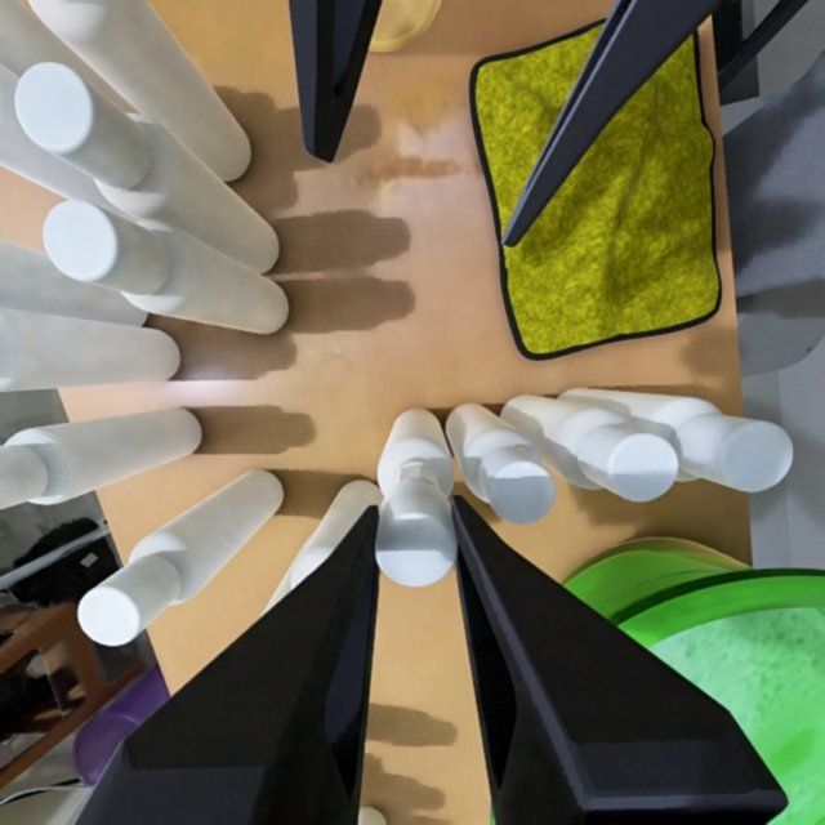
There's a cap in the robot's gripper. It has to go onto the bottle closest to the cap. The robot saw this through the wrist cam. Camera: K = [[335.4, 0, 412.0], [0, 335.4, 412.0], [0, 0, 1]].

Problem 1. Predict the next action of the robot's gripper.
Swing the cap's tail end 4.6° closer to the camera, pivoting on its leading end. Shift the cap 1.5 mm closer to the camera. Then slide it straight on.

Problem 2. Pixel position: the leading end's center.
(415,512)

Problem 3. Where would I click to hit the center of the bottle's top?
(415,501)

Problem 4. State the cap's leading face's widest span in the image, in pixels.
70

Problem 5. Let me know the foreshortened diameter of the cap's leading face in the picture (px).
63

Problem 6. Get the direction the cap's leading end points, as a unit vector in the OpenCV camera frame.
[0.00, -0.23, 0.97]

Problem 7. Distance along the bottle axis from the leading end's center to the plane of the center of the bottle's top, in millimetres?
6.6 mm

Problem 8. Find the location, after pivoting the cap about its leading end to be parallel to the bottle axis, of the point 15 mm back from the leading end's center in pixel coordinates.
(415,533)

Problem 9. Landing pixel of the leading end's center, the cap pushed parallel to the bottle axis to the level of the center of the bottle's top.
(415,504)
